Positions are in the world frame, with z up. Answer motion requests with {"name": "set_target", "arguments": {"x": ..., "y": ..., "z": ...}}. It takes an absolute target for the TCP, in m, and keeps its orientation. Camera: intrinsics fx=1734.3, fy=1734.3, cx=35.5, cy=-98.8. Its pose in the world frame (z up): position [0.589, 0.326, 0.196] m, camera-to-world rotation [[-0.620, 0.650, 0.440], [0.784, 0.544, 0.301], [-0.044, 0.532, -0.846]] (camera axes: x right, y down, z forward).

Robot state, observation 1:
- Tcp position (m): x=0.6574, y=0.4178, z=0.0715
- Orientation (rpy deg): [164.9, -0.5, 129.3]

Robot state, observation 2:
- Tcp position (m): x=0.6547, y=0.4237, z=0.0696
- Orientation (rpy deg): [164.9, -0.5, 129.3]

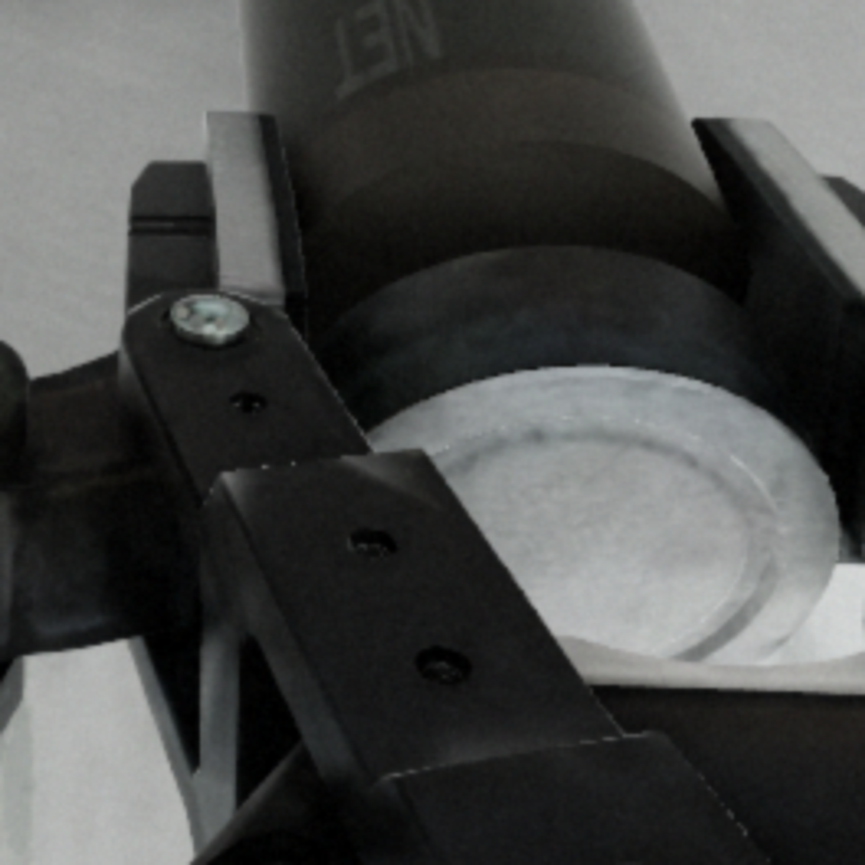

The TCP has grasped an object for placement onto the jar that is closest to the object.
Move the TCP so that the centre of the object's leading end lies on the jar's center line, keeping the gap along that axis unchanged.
{"name": "set_target", "arguments": {"x": 0.6523, "y": 0.4212, "z": 0.0696}}
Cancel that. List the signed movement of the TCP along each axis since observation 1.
x=-0.0027, y=0.0059, z=-0.0019
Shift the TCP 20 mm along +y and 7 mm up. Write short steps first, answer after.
Now at x=0.6547, y=0.4237, z=0.0696
Move by x=0.0000, y=0.0200, z=0.0070
x: 0.6547 + 0.0000 = 0.6547
y: 0.4237 + 0.0200 = 0.4437
z: 0.0696 + 0.0070 = 0.0766
Answer: {"name": "set_target", "arguments": {"x": 0.6547, "y": 0.4437, "z": 0.0766}}
